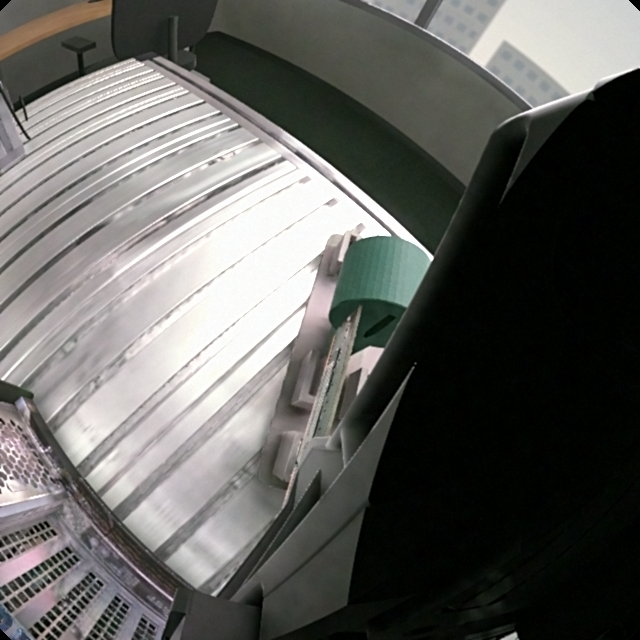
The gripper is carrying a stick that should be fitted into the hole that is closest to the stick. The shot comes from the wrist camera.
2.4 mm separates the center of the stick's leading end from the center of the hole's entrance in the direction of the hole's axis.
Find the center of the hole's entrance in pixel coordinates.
(377, 327)
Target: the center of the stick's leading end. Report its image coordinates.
(347, 319)
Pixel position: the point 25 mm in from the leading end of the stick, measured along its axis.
(335, 363)
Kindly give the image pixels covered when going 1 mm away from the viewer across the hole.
0.9
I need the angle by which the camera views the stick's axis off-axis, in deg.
57
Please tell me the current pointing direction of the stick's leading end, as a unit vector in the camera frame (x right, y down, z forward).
[0.27, -0.81, 0.52]
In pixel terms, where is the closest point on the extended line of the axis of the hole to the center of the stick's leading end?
(376, 331)
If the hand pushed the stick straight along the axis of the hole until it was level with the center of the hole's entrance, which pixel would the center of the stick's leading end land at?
(348, 315)
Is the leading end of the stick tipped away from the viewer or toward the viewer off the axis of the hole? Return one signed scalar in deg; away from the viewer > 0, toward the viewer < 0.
+6
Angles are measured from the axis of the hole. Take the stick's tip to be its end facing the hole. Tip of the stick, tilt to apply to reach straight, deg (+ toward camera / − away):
6°
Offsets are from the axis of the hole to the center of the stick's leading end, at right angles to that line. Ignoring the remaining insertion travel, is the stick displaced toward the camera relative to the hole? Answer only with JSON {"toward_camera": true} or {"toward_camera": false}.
{"toward_camera": true}
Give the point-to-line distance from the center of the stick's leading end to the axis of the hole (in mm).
17.1
